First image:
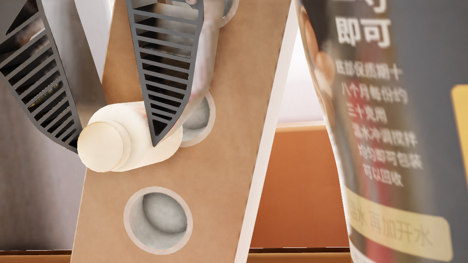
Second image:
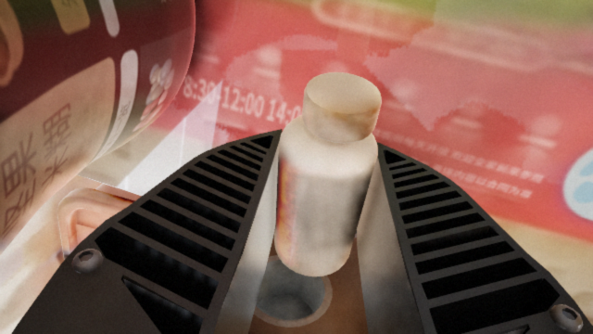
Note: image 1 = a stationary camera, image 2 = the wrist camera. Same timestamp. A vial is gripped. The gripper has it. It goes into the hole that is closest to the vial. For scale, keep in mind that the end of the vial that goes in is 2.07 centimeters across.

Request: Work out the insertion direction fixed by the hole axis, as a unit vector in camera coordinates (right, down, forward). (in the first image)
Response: [0.22, -0.25, 0.94]
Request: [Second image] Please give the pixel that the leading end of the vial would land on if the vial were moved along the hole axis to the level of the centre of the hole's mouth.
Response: (305, 283)
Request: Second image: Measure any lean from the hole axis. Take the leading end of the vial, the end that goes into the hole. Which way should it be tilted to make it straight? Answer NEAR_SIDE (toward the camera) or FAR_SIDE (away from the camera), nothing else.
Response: NEAR_SIDE
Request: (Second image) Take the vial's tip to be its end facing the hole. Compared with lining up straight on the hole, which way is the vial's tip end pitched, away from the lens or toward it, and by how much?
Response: Away from the lens, 11.0°
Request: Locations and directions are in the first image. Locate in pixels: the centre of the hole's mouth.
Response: (179, 110)
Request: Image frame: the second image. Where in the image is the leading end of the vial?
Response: (312, 245)
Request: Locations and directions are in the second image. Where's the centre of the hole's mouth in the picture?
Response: (287, 287)
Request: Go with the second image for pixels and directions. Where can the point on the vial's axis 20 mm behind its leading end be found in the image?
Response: (320, 196)
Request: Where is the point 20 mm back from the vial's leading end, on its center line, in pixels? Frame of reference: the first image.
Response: (134, 135)
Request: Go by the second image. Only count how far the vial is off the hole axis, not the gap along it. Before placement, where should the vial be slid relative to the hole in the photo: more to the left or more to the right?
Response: It should be slid more to the left.
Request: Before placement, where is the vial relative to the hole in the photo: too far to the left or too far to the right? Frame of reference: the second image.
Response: It's too far to the right.
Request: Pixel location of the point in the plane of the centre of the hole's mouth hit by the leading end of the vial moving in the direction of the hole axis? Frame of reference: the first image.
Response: (167, 120)
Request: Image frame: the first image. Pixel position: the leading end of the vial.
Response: (154, 131)
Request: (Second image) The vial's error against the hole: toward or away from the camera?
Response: Away
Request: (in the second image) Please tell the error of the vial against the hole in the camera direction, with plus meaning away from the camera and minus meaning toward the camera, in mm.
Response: +2.6 mm
